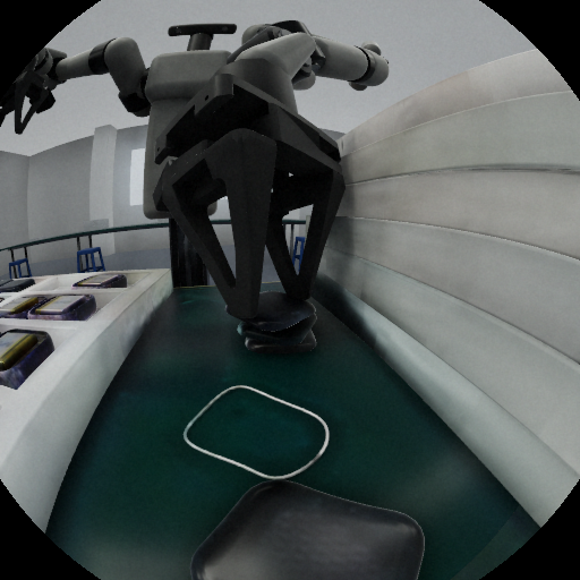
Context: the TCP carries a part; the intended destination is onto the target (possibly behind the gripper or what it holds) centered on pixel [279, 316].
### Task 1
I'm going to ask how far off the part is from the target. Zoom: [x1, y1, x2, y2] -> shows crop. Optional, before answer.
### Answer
[210, 260, 390, 440]
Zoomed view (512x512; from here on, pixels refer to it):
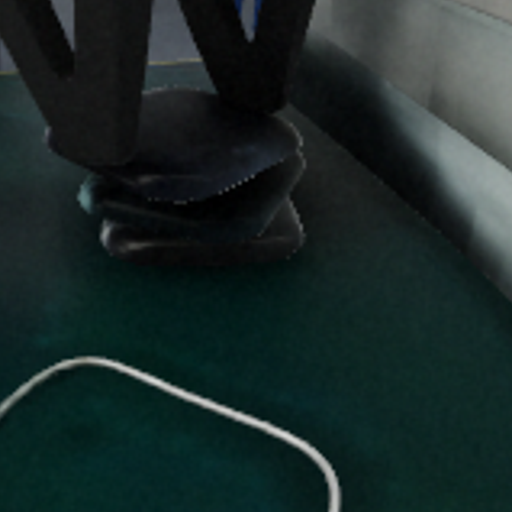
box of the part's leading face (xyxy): [44, 98, 299, 201]
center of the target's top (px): (198, 161)
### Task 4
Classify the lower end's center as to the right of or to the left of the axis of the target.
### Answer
left
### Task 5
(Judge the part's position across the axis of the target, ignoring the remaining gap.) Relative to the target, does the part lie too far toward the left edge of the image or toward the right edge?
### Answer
It lies too far toward the left edge.
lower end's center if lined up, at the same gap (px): (199, 132)
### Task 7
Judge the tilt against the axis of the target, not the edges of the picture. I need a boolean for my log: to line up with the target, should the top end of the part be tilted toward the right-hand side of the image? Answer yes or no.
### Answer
no
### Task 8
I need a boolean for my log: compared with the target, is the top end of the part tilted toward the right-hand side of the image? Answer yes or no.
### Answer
yes
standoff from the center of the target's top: 6.3 mm
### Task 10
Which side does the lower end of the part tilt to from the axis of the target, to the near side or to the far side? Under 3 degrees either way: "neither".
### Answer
neither
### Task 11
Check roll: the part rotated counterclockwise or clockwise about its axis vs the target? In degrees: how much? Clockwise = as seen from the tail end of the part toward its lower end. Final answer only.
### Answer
15 degrees clockwise
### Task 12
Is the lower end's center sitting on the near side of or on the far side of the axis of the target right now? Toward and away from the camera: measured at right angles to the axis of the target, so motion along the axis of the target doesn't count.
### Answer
near side
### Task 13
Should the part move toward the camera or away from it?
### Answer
away
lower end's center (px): (177, 140)
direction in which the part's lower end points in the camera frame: [-0.11, 0.95, 0.30]
